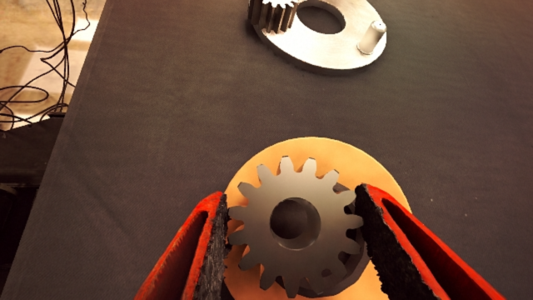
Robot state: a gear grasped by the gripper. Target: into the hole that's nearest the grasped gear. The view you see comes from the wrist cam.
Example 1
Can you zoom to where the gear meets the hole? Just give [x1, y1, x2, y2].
[160, 30, 430, 300]
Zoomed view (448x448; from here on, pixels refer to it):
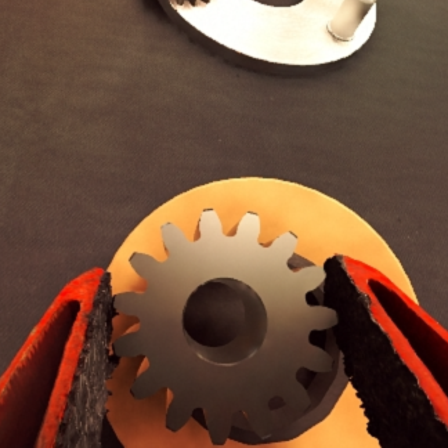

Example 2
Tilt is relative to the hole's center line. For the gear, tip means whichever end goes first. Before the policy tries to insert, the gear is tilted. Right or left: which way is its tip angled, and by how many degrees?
Left, 5 degrees

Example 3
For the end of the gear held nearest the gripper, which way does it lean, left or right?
right

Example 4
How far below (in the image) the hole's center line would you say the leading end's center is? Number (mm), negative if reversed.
-6.9

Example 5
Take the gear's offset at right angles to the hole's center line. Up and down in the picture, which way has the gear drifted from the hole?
Up
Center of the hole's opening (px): x=253, y=339
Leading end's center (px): x=212, y=313
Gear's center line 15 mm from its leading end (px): x=219, y=317
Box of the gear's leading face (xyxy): [124, 226, 301, 408]
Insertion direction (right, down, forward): [0.08, 0.17, 0.98]
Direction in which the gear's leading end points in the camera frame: [-0.01, 0.20, 0.98]
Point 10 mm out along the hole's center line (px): x=257, y=345

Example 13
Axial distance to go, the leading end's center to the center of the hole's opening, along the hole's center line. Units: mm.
Can't tell exactly from nearly end-on: roughly 6 to 19 mm. A side view would settle it.
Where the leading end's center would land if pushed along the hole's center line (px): x=212, y=311
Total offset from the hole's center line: 12.4 mm
